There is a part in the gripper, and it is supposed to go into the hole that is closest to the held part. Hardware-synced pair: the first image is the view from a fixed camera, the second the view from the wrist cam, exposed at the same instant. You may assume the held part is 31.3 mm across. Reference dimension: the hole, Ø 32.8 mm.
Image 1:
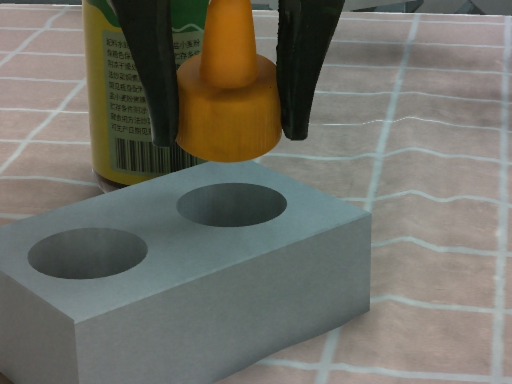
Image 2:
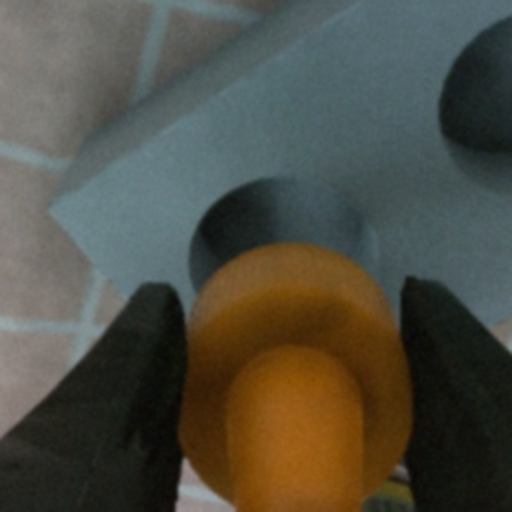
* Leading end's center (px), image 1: (227, 132)
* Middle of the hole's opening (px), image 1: (231, 204)
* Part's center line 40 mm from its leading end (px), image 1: (227, 9)
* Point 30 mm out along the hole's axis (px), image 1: (229, 107)
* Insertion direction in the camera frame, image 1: [0.02, 0.92, 0.39]
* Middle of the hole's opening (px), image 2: (283, 263)
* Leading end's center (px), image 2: (291, 346)
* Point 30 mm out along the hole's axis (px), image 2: (289, 378)
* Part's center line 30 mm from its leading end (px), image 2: (298, 458)
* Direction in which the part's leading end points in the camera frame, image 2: [0.00, -0.08, 1.00]
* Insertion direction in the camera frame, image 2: [-0.01, -0.31, 0.95]
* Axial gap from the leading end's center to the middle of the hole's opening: 22.3 mm
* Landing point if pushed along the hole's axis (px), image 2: (286, 266)
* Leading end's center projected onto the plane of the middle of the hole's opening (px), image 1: (229, 203)
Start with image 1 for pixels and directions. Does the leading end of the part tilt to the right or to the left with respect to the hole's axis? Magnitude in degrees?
Left, 1°
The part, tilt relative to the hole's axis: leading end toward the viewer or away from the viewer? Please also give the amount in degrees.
Away, 13°
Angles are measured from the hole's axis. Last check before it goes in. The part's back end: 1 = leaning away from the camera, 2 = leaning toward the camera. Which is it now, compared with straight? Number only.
2
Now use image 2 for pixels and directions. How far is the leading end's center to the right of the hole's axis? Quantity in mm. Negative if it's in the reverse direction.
0.5
